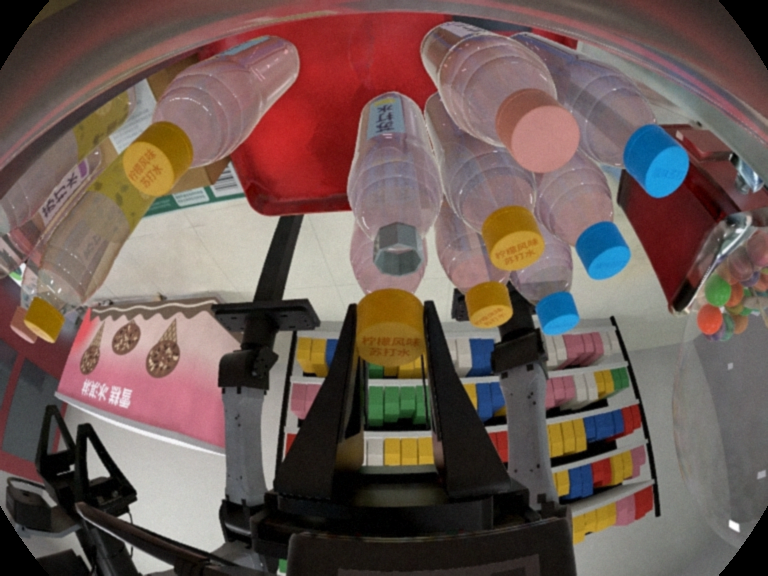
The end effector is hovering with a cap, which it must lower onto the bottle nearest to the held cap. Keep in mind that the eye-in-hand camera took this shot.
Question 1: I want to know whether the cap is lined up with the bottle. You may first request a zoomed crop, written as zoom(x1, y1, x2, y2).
zoom(280, 160, 470, 350)
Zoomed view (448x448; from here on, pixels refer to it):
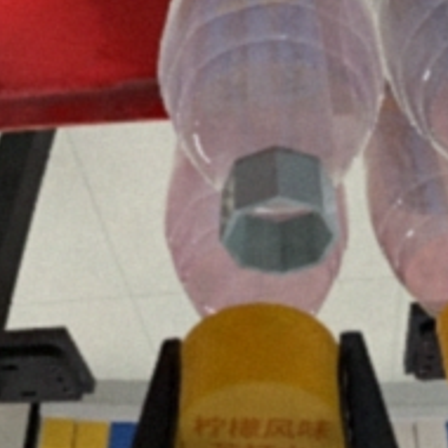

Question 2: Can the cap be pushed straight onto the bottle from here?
No. Tilt the cap's tail end 13° to the far side, pivoting on its leading end. Shift the cap 4.9 mm right and 2.2 mm to the near side. Then slide it straight on.
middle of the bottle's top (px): [280, 239]
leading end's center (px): [259, 364]
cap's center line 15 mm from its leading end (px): [260, 424]
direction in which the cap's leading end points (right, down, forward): [0.00, -0.65, 0.76]
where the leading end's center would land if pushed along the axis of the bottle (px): [257, 246]
